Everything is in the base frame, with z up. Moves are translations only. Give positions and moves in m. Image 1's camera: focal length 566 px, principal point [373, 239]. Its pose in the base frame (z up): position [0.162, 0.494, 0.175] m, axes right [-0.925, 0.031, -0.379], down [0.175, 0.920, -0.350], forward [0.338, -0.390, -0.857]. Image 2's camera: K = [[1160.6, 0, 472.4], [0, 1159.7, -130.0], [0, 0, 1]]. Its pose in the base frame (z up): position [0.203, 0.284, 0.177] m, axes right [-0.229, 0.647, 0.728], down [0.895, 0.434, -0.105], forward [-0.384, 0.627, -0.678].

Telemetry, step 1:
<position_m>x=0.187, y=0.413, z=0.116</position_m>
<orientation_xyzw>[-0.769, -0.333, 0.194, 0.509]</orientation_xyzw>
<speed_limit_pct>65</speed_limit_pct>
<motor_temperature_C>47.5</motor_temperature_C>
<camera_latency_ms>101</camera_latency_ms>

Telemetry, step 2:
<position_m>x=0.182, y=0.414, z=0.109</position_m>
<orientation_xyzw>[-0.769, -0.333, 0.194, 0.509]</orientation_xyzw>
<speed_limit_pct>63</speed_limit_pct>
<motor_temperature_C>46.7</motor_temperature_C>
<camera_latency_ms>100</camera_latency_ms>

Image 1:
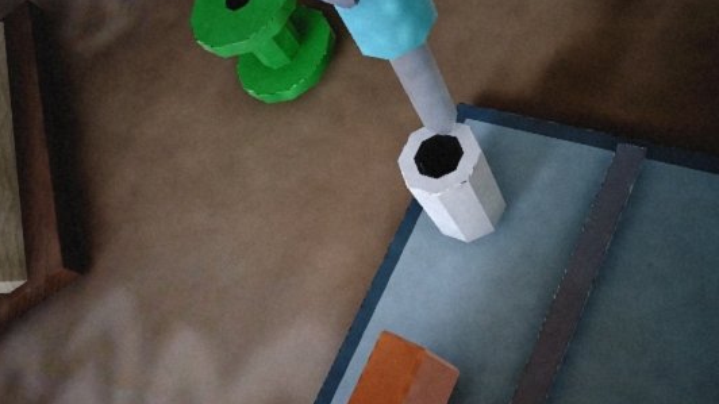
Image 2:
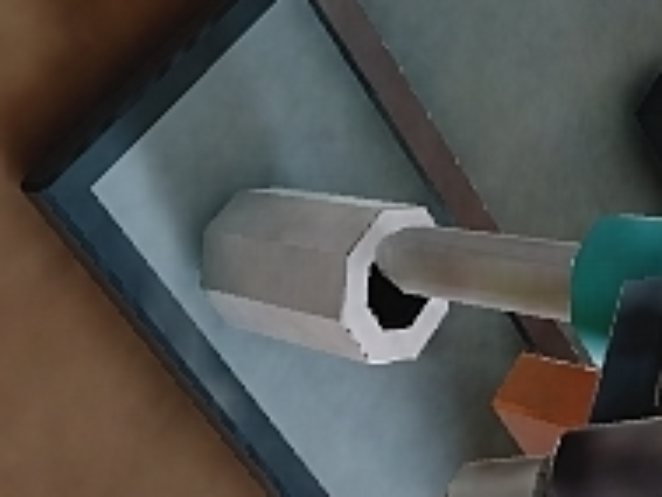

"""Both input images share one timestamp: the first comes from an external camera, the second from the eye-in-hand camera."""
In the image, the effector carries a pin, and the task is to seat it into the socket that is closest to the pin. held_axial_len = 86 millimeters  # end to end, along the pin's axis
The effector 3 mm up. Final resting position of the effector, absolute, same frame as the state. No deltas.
x=0.182, y=0.414, z=0.112
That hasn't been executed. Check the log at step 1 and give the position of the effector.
x=0.187, y=0.413, z=0.116
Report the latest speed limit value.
63%
